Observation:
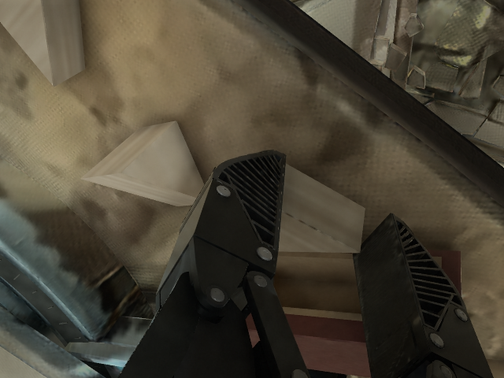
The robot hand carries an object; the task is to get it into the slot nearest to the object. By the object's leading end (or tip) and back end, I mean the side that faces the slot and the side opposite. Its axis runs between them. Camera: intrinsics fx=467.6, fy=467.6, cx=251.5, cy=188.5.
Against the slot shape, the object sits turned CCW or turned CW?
CCW
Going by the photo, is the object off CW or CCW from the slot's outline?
It's off 2° CCW.
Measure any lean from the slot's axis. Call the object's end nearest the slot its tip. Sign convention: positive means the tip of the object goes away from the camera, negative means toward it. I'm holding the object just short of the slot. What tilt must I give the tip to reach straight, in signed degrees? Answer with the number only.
2
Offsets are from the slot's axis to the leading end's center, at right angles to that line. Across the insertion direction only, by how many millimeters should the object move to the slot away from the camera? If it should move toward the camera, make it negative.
-17.2 mm
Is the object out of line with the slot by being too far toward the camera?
No
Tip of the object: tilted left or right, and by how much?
Left by 2°
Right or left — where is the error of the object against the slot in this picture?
Left
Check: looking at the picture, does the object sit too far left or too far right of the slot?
Too far left
